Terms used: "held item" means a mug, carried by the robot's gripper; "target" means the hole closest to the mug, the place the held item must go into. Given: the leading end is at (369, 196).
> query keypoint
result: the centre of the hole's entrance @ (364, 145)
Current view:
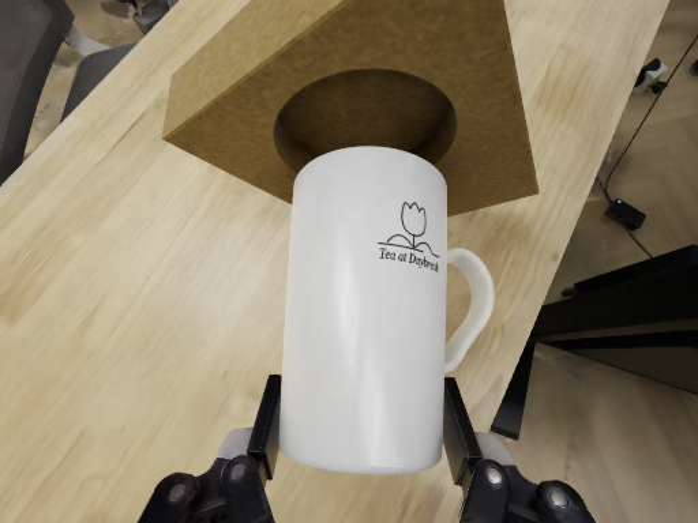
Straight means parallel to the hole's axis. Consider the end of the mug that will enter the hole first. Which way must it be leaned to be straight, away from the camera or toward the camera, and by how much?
Toward the camera, 5°
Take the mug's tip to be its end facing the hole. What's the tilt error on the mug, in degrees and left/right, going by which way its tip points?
4° right
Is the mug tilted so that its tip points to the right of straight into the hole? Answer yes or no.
yes
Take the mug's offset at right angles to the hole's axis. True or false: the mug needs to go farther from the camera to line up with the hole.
False
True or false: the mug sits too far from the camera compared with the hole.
True
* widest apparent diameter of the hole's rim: 184 px
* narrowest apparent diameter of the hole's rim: 119 px
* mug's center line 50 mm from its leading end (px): (366, 279)
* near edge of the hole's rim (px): (359, 68)
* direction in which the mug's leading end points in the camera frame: [0.05, -0.94, 0.35]
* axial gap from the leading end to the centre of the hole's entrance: 14.2 mm
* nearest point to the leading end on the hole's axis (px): (365, 169)
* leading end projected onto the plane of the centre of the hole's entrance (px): (367, 174)
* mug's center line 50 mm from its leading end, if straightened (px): (373, 281)
